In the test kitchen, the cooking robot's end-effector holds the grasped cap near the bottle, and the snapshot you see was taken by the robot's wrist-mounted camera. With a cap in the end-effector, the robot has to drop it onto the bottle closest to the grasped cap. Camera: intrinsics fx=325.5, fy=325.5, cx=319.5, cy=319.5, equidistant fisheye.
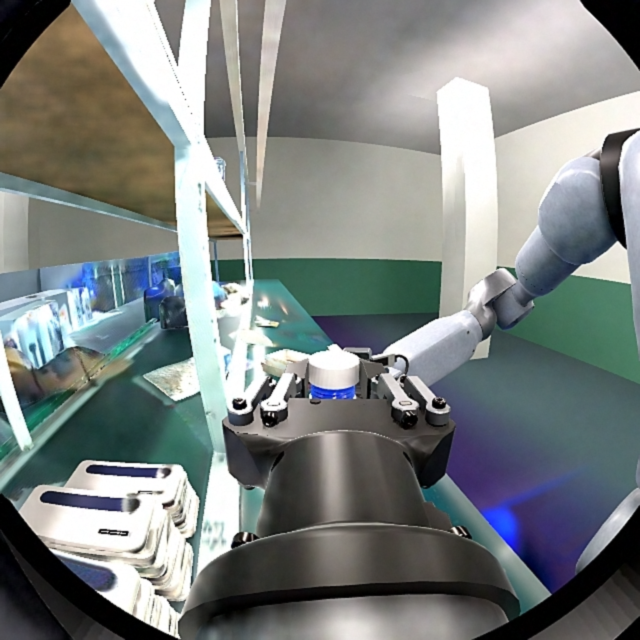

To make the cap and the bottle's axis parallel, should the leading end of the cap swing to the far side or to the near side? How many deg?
near side, 2 degrees
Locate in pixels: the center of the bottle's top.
[333, 381]
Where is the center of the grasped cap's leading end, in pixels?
[333, 378]
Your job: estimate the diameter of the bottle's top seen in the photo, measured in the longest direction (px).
42 px
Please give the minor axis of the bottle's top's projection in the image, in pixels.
16 px
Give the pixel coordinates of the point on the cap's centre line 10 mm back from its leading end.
[333, 365]
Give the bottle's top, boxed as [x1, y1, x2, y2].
[312, 373, 354, 389]
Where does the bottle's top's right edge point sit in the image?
[354, 381]
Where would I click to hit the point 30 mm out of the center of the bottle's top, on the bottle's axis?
[333, 341]
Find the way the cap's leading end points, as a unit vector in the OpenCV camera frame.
[-0.01, 0.97, 0.23]
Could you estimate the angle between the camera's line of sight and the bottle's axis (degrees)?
68 degrees
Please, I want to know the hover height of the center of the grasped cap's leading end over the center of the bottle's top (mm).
3.0 mm
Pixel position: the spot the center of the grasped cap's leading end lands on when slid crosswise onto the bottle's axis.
[333, 377]
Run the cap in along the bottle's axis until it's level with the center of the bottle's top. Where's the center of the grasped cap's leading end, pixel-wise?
[333, 382]
